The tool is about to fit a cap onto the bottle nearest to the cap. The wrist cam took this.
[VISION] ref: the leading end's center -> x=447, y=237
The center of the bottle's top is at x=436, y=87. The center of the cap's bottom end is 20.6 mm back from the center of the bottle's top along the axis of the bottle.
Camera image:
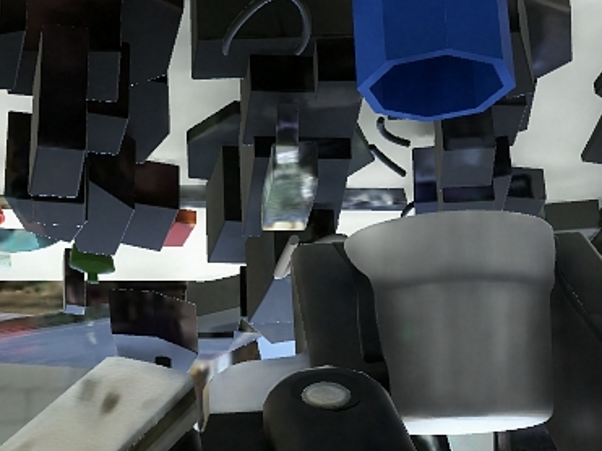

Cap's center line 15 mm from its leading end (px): x=456, y=358
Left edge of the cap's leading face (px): x=343, y=244
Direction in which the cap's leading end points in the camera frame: [-0.04, -0.96, 0.26]
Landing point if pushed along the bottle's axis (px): x=435, y=87

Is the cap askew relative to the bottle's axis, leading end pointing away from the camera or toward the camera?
Toward

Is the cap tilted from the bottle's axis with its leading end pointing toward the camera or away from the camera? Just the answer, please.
Toward
